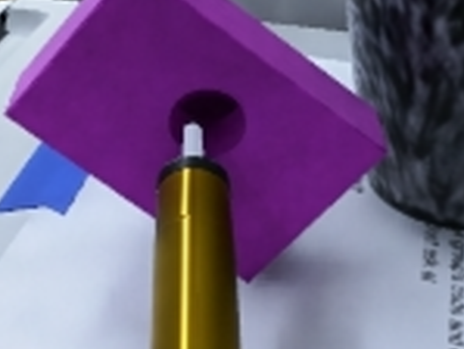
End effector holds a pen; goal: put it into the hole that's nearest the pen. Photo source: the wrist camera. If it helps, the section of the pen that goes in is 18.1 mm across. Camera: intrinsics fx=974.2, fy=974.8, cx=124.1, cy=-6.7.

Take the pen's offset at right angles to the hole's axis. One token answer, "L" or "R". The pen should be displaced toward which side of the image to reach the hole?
R
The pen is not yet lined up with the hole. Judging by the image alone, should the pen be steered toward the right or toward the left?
Toward the right
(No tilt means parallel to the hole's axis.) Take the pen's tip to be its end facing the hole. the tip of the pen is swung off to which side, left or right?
left
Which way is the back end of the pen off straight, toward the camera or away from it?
Away from the camera, by 10°.
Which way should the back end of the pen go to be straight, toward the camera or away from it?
Toward the camera, by 10°.
